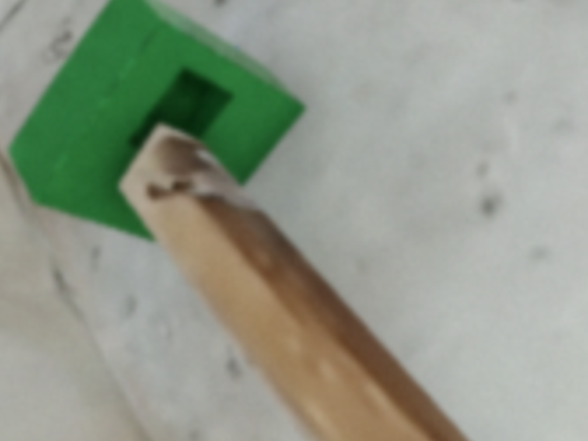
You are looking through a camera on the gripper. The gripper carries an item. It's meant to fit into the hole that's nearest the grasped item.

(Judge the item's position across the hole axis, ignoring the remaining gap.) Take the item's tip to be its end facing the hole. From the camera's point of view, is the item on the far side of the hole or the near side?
The far side
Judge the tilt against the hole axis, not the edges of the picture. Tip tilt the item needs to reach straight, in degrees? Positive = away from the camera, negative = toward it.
-3°
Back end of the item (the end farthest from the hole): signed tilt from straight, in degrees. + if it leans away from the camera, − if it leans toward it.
-3°
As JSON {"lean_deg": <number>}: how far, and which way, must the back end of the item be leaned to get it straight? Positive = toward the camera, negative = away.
{"lean_deg": -3}
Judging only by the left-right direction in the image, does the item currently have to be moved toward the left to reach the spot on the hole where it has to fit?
No
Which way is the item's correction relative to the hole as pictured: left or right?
Right
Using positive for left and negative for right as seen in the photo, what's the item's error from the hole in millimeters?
+15 mm
